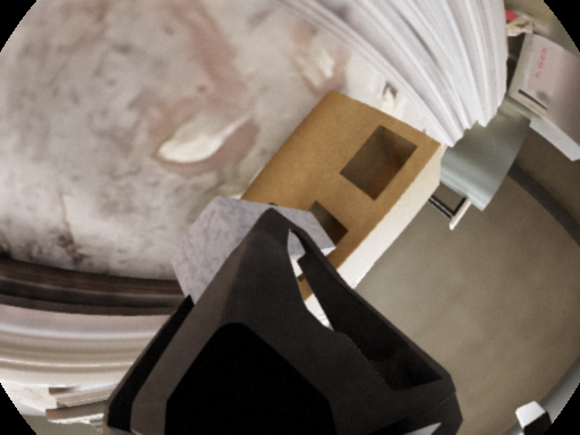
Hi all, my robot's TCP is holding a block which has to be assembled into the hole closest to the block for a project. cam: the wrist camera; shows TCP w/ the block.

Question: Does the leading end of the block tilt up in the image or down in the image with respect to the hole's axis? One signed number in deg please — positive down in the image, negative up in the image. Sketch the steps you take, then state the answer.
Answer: Leading end at (300, 248)
50 mm back along its center line: (221, 257)
If it were straight, that would be at (217, 224)
The difference has a component of 29.9 px down in the image
At about 3.33 px/mm, that's 29.9 / 3.33 = 9.0 mm
Its tail end leans asin(9.0 / 50) = 10° that way, so its leading end points up in the image
=> -10

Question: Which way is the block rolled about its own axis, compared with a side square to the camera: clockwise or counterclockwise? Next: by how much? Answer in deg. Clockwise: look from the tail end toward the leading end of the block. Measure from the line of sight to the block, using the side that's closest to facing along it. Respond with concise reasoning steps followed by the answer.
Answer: Across its leading end, its midline runs from (289, 231) to (312, 265)
Square to the camera, that would run from (297, 227) to (303, 269)
So it's rolled about 28° counterclockwise
=> 28° counterclockwise

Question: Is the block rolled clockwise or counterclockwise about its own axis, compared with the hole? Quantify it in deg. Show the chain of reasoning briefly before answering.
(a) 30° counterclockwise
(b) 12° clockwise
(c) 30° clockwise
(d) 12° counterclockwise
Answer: Across its leading end, its midline runs from (289, 231) to (312, 265)
Matched to the hole, that would run from (286, 234) to (315, 263)
So it's rolled about 12° clockwise
=> b
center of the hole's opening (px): (308, 240)
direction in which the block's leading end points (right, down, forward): [0.50, 0.05, 0.86]
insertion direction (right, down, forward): [0.54, 0.25, 0.81]
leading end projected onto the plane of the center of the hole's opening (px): (305, 249)
